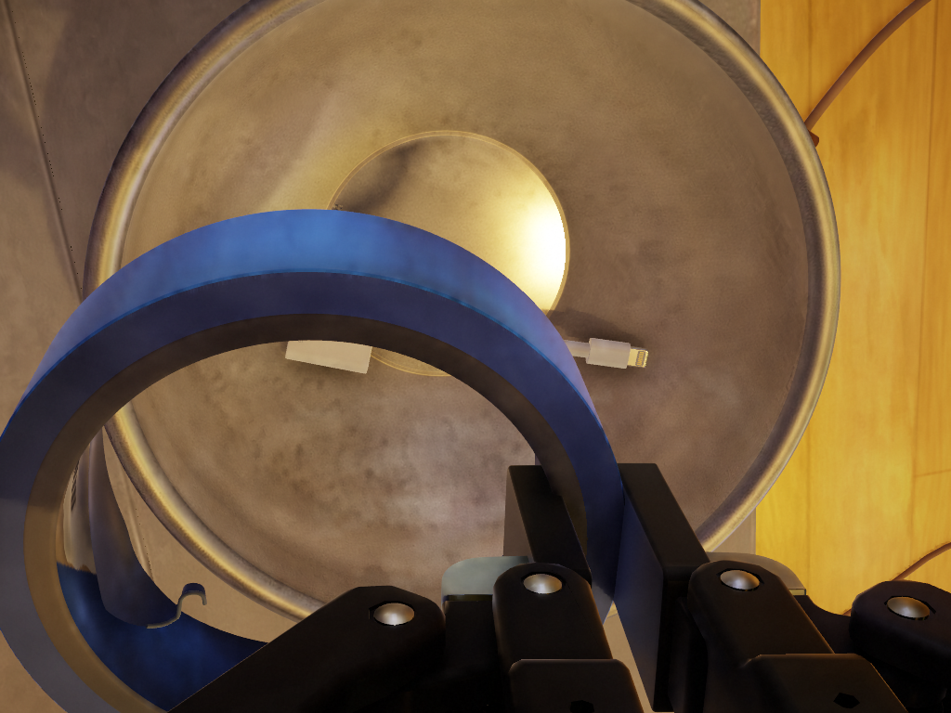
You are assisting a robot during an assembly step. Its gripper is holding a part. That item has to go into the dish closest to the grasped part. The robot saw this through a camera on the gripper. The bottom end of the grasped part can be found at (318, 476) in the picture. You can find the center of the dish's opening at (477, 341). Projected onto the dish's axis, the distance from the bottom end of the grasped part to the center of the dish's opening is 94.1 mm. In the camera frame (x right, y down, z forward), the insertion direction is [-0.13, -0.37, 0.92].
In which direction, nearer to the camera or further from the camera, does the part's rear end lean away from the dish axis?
further
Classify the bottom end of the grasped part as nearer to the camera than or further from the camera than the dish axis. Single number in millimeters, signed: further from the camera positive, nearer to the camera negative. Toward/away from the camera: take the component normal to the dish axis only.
-19.6
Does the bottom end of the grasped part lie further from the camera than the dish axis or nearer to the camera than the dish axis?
nearer
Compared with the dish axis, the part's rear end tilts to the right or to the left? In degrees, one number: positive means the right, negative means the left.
-1.8
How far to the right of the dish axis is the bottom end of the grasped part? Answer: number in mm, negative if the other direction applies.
-37.6
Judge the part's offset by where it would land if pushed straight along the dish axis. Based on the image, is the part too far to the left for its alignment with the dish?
Yes
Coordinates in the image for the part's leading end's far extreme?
(373, 681)
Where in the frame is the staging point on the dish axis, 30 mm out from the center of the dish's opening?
(495, 386)
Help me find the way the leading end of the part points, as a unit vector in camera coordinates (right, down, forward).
[-0.12, -0.46, 0.88]
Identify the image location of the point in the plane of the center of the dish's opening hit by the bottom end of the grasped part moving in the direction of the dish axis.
(319, 299)
